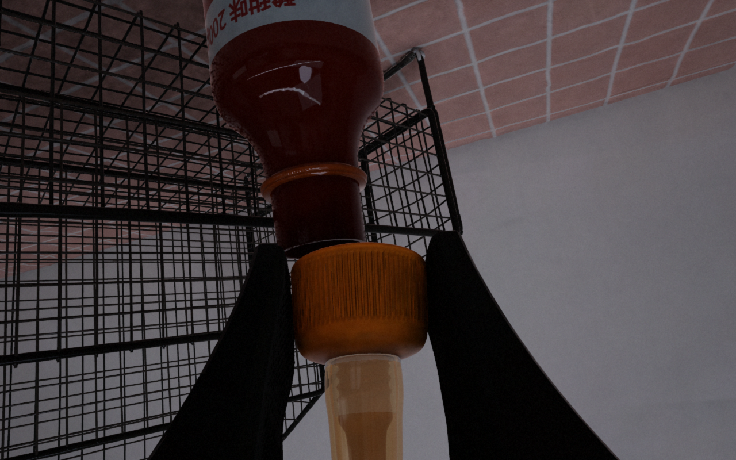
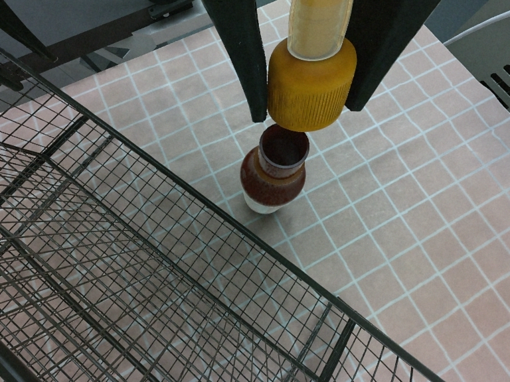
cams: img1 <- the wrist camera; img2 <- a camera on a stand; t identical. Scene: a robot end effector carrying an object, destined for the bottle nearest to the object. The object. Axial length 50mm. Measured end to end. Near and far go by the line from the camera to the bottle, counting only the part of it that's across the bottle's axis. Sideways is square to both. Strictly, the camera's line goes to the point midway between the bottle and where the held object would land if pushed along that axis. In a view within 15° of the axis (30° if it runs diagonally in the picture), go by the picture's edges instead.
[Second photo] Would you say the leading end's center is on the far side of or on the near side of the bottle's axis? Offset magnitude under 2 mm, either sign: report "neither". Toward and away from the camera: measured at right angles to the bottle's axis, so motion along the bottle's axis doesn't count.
far side

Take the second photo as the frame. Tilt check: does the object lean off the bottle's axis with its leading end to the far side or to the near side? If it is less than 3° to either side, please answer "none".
near side

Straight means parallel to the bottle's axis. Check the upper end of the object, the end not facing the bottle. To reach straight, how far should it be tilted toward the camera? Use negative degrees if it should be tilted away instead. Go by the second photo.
9.0°

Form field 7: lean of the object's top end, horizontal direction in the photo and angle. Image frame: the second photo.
Left, 10.7°
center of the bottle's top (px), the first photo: (322, 249)
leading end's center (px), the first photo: (358, 269)
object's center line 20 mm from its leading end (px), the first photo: (363, 352)
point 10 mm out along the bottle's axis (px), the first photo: (327, 285)
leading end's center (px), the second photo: (303, 104)
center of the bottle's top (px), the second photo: (284, 144)
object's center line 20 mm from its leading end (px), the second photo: (313, 52)
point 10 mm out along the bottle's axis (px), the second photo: (289, 133)
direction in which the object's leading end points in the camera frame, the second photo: [0.10, 0.40, 0.91]
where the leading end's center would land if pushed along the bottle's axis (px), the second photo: (298, 117)
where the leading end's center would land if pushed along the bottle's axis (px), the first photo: (353, 234)

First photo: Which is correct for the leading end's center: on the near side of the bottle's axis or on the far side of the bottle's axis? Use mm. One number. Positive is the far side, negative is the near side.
-14

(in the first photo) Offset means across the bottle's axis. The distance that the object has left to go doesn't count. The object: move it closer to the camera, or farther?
Farther
